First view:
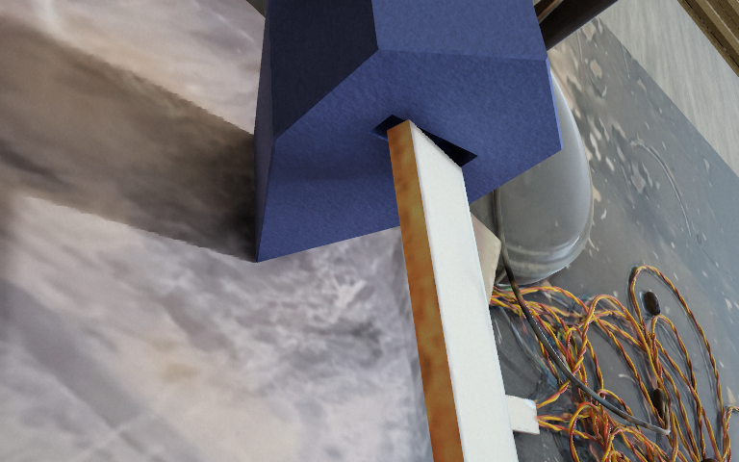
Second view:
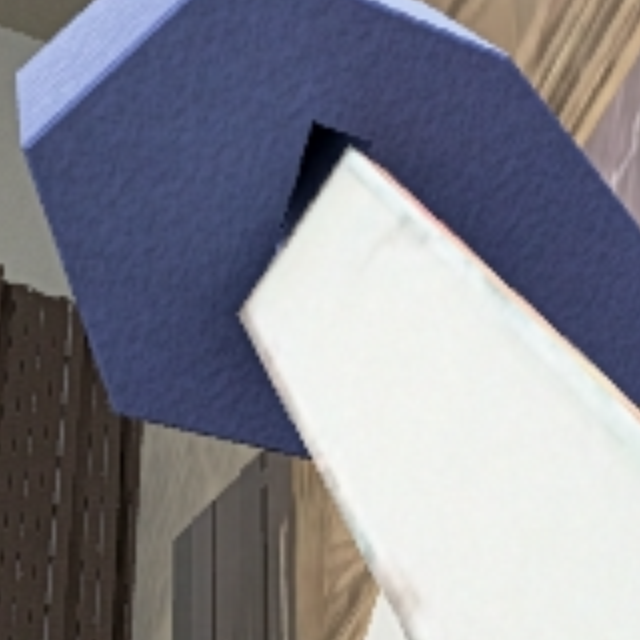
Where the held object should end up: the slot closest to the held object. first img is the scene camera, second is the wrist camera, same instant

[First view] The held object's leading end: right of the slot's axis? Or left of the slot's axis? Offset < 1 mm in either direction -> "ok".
ok
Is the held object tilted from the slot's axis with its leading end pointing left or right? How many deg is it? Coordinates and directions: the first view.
0 degrees
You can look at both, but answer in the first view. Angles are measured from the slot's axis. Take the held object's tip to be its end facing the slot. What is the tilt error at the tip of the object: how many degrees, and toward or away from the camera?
2° toward the camera
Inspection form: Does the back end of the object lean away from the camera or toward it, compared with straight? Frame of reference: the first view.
The back end leans 2° away from the camera.
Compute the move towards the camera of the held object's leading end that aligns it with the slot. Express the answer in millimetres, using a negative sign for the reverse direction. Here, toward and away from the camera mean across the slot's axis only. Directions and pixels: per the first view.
-0.2
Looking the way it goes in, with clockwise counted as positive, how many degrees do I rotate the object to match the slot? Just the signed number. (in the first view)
-17
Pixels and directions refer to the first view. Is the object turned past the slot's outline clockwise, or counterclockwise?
clockwise
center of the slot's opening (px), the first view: (425, 144)
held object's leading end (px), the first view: (426, 149)
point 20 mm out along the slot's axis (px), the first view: (436, 215)
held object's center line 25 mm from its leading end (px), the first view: (441, 241)
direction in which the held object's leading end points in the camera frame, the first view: [-0.11, -0.89, 0.45]
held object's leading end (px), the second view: (311, 242)
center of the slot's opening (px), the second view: (310, 238)
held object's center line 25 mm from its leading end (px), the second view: (350, 294)
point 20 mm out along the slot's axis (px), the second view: (337, 281)
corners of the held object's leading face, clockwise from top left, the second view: (348, 144), (385, 171), (275, 336), (237, 313)
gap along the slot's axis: 1.6 mm
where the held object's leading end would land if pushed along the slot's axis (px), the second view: (309, 239)
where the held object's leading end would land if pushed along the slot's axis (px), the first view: (425, 144)
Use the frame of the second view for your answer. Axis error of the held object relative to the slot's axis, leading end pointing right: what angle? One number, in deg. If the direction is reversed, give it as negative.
-1
